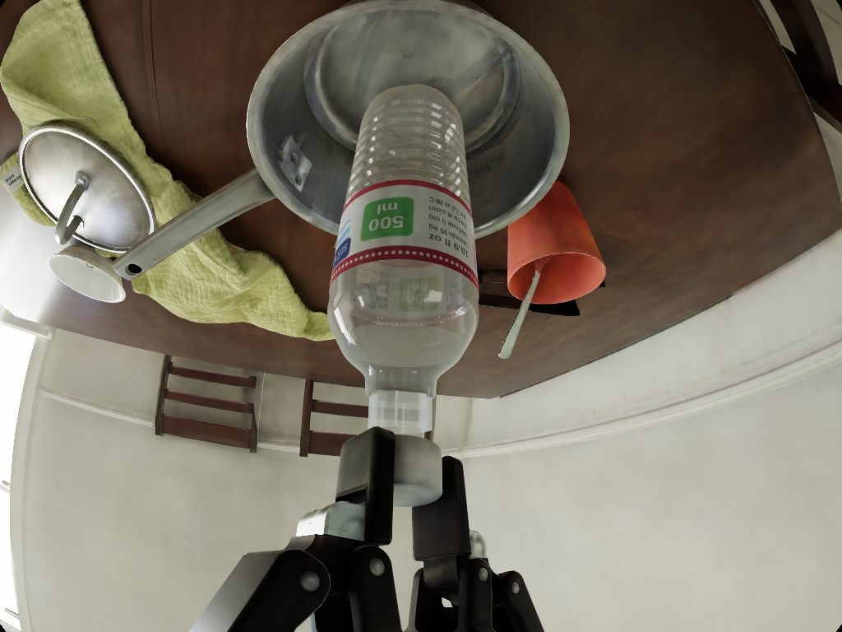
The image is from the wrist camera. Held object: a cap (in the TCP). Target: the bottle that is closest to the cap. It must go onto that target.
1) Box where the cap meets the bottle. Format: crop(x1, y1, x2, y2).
crop(360, 380, 490, 510)
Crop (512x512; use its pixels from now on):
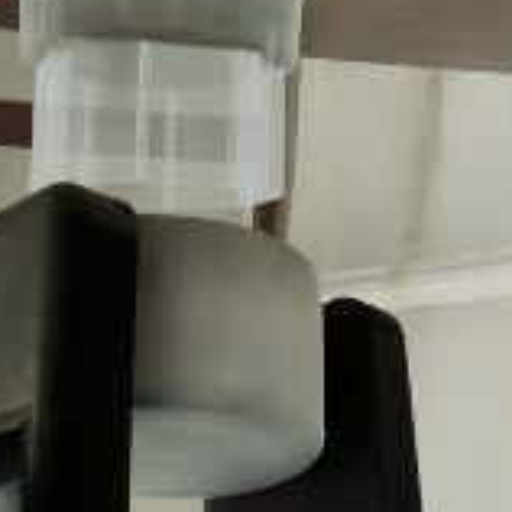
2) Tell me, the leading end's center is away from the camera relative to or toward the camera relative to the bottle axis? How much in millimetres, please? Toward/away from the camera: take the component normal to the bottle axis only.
Unclear from this view: probably between 10.0 mm toward and 2.0 mm away. I'd look again from closer, or from another side.
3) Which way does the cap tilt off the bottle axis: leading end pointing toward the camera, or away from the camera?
Away
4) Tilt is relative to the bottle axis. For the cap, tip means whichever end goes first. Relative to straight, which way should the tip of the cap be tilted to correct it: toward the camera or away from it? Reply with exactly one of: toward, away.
toward
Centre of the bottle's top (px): [155, 195]
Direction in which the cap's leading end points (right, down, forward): [-0.01, -0.69, 0.72]
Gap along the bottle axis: 9.3 mm
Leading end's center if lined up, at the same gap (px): [152, 290]
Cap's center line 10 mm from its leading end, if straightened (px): [152, 394]
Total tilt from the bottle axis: 21°
